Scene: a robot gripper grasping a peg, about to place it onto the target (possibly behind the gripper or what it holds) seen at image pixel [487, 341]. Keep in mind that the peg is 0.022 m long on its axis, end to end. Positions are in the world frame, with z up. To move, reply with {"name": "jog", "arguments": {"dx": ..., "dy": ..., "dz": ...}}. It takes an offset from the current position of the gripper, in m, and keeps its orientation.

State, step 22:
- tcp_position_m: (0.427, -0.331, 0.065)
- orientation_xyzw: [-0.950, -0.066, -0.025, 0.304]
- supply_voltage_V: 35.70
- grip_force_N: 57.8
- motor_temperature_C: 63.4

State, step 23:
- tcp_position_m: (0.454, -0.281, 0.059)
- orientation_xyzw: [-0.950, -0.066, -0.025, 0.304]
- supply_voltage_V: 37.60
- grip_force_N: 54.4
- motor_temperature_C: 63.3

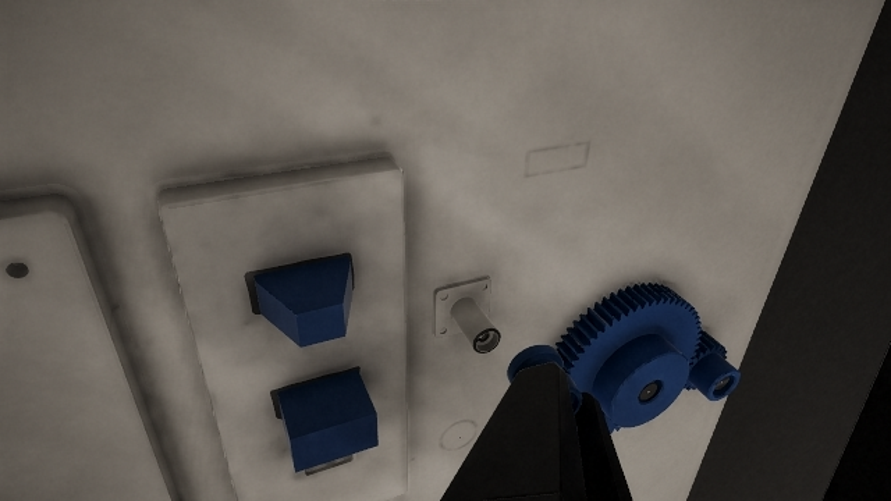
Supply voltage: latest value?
37.60 V

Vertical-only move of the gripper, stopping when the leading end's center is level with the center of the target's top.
{"name": "jog", "arguments": {"dx": 0.000, "dy": 0.000, "dz": -0.014}}
